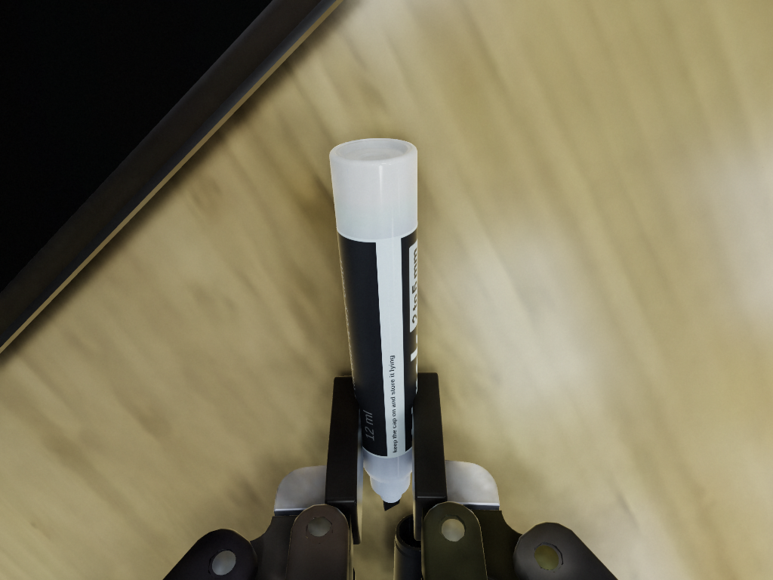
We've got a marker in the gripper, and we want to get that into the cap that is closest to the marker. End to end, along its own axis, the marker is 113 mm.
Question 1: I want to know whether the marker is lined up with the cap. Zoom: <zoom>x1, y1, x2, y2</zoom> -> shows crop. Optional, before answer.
<zoom>290, 370, 490, 570</zoom>
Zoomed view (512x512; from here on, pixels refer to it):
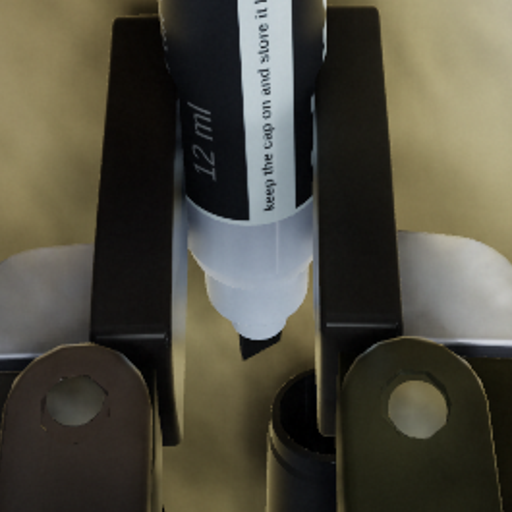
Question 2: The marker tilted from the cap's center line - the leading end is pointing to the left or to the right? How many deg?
1 degree left
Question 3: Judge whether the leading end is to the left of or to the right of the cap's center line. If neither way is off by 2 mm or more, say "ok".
left
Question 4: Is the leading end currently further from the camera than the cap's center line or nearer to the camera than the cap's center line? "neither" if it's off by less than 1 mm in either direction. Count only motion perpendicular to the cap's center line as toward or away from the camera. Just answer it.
further
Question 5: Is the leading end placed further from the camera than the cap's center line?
yes
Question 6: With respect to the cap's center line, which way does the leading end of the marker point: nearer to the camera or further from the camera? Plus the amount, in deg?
11 degrees further
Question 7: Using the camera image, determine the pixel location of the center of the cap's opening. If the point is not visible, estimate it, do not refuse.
(332, 410)
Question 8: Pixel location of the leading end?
(253, 353)
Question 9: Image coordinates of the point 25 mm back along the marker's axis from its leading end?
(245, 212)
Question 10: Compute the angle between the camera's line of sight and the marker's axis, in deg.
36
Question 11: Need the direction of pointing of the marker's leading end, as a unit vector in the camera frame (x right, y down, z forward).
[0.04, 0.86, 0.51]
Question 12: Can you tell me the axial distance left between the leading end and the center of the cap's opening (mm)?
4.7
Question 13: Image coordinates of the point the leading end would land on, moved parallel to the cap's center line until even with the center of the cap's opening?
(255, 383)
